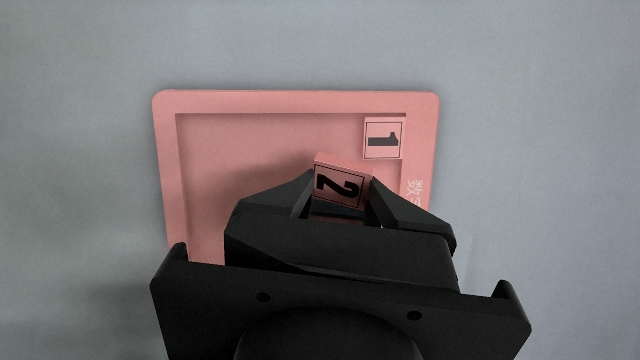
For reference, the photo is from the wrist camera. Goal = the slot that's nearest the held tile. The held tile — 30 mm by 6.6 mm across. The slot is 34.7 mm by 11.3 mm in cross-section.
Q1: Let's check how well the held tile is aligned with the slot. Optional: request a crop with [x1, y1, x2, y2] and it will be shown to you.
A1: [260, 140, 400, 280]
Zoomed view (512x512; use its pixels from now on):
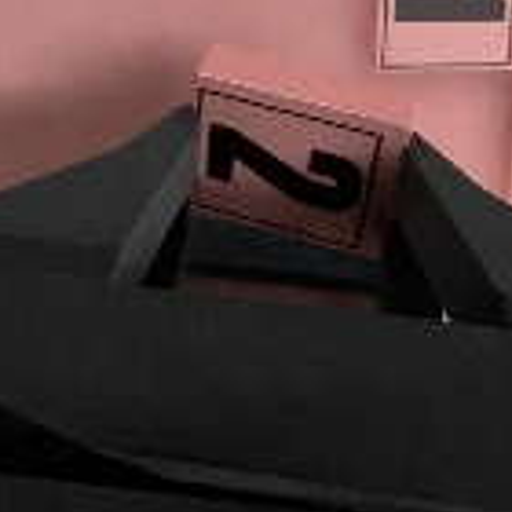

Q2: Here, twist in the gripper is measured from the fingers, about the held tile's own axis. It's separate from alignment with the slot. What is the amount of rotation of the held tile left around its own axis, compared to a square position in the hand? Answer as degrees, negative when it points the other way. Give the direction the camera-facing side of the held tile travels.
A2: 11.1

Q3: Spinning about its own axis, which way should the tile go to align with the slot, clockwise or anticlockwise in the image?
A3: It should go anticlockwise.

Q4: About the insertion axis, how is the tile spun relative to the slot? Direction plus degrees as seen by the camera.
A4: CW 11.4°

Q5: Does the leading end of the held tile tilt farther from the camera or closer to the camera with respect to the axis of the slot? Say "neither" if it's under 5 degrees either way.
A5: neither

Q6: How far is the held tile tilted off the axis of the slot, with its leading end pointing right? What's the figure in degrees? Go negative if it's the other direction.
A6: 0.6

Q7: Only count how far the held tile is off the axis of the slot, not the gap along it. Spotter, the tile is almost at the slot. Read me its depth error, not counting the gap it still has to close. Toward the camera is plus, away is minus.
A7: -2 mm

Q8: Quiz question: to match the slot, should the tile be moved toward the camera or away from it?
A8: Toward it

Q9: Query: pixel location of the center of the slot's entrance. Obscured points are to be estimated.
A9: (278, 255)

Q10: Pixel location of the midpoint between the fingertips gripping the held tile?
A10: (293, 154)

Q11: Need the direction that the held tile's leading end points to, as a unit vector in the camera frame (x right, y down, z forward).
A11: [-0.06, 0.65, 0.76]

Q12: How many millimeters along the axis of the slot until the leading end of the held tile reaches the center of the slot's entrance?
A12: 7 mm

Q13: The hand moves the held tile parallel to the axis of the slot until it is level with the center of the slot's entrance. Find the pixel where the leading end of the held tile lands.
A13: (282, 244)

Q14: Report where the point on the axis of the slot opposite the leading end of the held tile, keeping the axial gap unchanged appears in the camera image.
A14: (283, 228)

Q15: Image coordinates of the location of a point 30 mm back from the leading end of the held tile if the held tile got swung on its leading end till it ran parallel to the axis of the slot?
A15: (310, 84)
